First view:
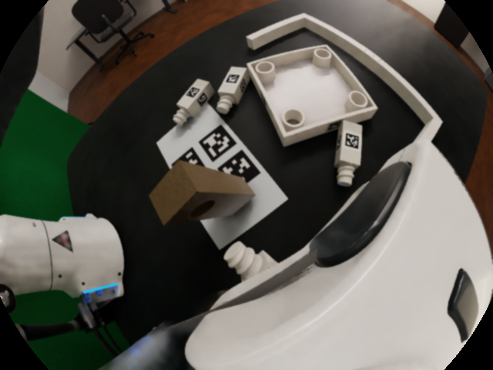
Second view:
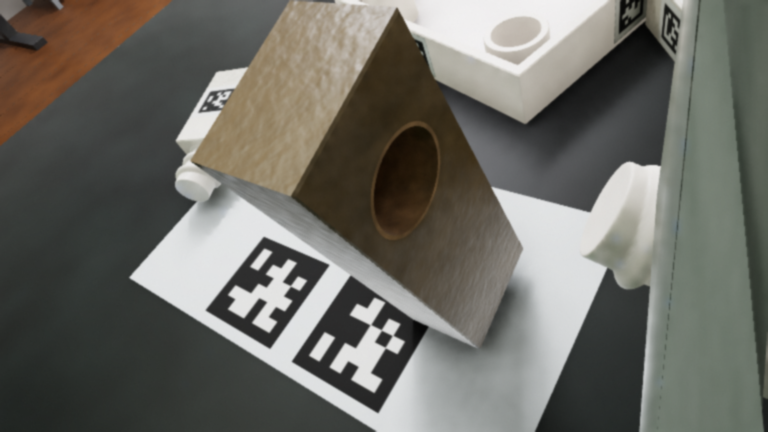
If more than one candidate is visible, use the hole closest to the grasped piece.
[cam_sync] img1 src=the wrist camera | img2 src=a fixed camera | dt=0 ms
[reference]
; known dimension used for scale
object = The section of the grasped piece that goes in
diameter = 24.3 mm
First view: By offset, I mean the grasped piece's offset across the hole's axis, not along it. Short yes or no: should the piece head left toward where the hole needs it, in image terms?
Yes

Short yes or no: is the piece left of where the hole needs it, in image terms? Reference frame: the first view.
No

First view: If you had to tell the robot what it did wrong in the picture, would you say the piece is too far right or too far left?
I'd say it's too far right.

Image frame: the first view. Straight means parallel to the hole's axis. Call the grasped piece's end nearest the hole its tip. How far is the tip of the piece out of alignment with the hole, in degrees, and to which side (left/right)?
13 degrees, left

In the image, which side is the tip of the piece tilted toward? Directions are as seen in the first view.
Left

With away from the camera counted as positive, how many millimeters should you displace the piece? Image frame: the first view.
5 mm

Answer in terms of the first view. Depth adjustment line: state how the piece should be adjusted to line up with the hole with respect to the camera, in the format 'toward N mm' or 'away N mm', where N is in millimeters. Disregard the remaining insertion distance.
away 5 mm

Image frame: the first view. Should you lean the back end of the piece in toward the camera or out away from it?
toward

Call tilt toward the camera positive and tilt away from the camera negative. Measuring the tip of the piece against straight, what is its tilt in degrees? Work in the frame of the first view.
+22°

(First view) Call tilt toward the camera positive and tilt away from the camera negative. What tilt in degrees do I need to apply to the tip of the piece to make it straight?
-22°
